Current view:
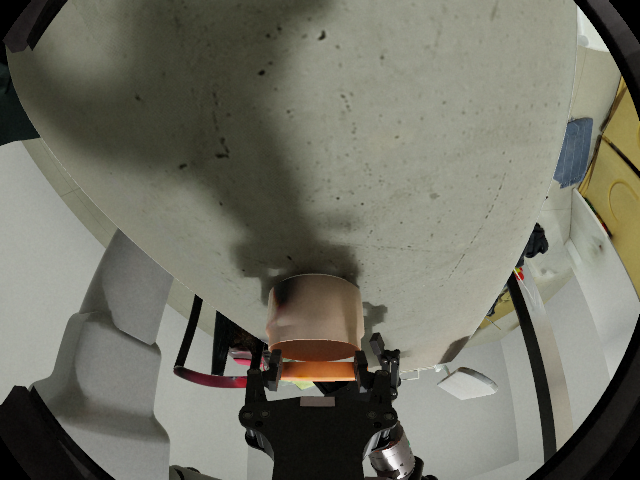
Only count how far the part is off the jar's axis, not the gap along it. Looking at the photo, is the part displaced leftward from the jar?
No

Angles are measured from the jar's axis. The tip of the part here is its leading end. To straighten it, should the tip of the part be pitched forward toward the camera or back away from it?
The tip should be pitched back away from the camera.

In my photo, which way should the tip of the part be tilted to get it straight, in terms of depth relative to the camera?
Away from the camera

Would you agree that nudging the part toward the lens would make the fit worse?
No
